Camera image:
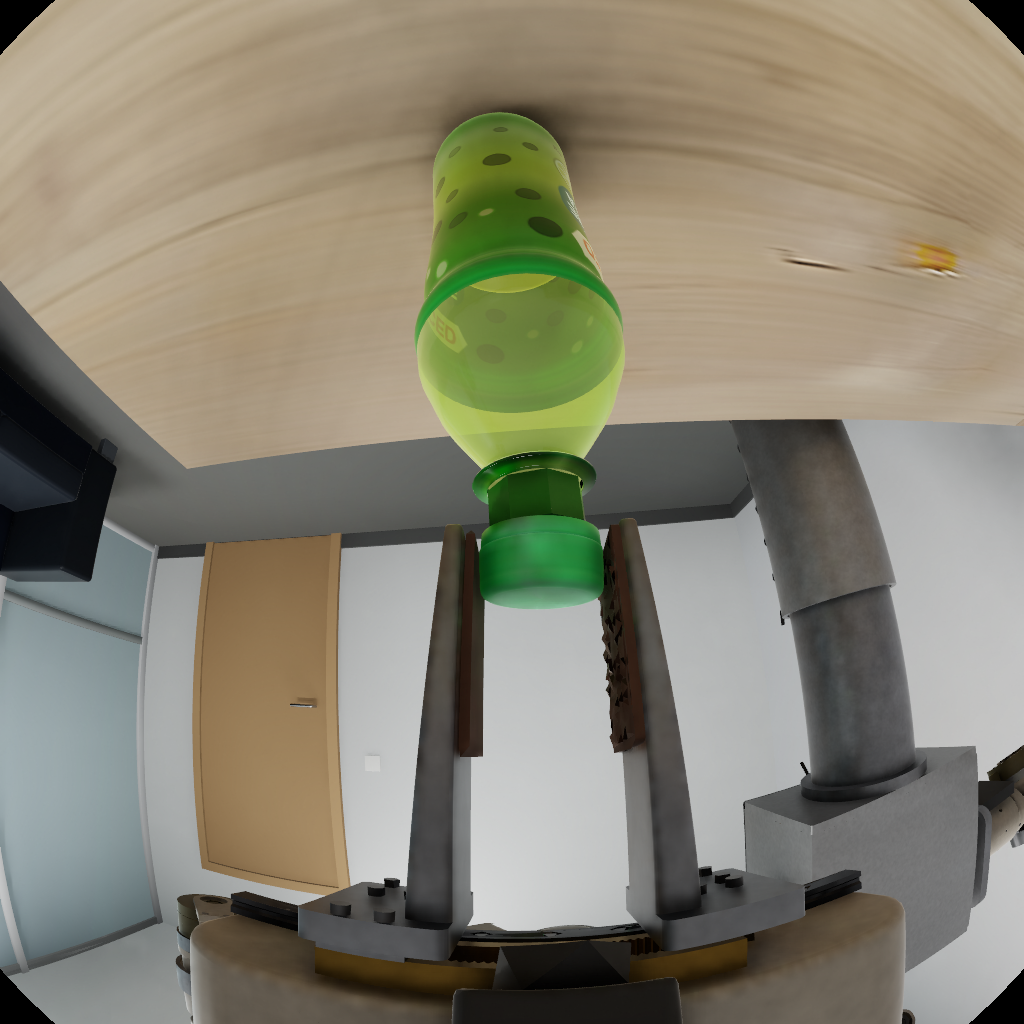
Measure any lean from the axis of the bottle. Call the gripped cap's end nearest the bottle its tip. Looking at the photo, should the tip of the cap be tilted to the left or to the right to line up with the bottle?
To the left.

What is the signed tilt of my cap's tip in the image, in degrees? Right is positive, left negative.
4°
